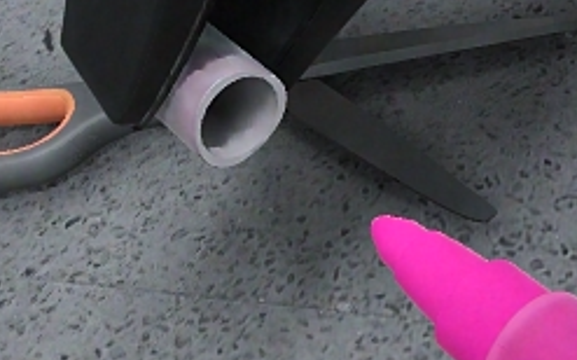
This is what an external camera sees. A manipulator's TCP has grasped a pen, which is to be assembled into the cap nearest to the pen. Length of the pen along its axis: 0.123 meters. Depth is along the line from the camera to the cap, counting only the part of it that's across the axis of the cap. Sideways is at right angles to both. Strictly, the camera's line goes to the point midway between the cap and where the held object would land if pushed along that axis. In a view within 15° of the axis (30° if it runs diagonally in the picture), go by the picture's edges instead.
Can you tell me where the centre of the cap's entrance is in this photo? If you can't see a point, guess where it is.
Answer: (239, 118)

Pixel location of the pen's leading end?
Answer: (375, 222)

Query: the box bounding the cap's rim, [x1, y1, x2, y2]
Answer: [200, 76, 277, 158]

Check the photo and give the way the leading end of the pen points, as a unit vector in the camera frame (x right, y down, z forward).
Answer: [-0.56, -0.51, 0.66]

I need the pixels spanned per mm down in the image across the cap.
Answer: 7.4

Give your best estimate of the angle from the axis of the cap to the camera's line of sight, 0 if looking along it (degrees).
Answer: 46°

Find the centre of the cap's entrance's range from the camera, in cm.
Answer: 14.7 cm

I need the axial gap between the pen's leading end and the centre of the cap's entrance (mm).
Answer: 30.0 mm

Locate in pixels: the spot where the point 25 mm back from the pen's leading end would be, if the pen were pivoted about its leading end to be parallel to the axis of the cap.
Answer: (531, 354)

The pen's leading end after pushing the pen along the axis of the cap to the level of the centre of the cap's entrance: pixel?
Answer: (233, 101)

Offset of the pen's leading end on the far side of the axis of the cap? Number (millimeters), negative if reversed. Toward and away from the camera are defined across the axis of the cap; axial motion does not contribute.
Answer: -3.0

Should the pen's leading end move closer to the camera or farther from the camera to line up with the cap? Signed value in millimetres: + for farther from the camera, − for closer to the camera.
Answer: +3.0

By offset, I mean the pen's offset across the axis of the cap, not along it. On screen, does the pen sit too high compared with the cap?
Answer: Yes

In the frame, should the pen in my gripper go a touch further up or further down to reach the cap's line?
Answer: down

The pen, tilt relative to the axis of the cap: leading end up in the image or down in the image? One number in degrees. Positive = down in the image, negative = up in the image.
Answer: +1

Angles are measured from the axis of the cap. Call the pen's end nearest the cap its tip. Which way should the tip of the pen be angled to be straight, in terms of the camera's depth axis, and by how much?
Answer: Toward the camera, 2°

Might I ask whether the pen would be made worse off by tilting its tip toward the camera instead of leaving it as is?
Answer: No
